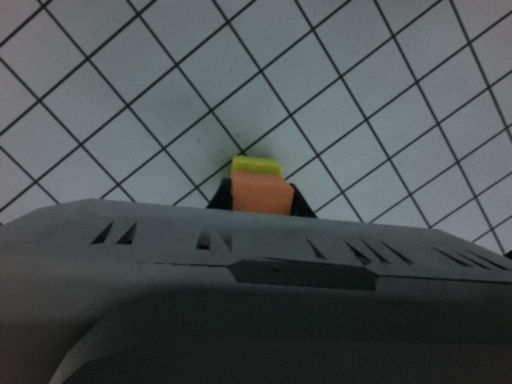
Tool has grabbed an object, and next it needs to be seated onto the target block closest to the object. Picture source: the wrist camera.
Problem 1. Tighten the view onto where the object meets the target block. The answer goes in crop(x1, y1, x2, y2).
crop(200, 150, 310, 260)
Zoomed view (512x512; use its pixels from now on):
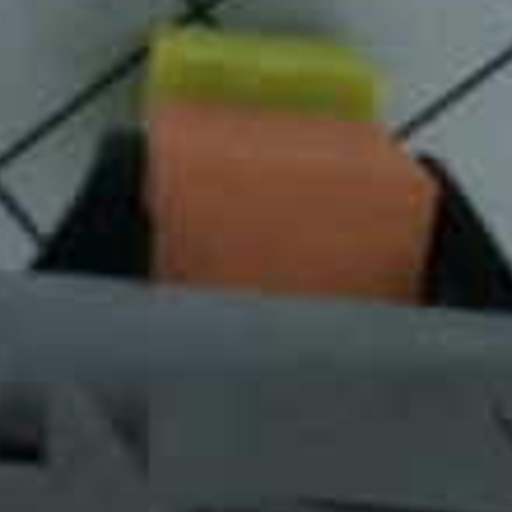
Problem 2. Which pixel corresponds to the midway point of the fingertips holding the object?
[269, 197]
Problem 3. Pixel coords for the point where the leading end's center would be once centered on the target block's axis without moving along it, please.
[256, 186]
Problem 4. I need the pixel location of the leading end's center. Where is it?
[252, 221]
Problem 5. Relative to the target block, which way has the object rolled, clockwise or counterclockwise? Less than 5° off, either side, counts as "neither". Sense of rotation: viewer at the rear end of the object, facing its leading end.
neither
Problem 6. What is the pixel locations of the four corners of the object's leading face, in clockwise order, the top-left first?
[146, 95], [384, 121], [350, 337], [122, 318]
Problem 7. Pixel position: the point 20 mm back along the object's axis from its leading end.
[267, 265]
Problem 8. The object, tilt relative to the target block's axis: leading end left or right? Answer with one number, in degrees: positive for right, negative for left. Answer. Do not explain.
-1
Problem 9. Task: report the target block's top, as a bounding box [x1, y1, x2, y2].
[129, 54, 384, 300]
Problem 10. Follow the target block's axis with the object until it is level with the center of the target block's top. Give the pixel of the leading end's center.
[250, 215]
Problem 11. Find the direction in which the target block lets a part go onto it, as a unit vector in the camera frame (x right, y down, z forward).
[-0.08, -0.26, 0.96]
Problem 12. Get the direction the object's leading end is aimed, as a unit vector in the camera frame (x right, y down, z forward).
[-0.11, -0.27, 0.96]
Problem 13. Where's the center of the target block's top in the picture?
[255, 181]
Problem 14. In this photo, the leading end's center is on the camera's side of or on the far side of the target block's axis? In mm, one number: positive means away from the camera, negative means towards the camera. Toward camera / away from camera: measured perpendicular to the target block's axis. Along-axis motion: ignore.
4.9
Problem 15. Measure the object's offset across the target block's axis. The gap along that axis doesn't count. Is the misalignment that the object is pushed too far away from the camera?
Yes
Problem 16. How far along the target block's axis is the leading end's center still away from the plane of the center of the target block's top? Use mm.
Hard to tell from this far: about 0 to 8 mm. A closer look would settle it.
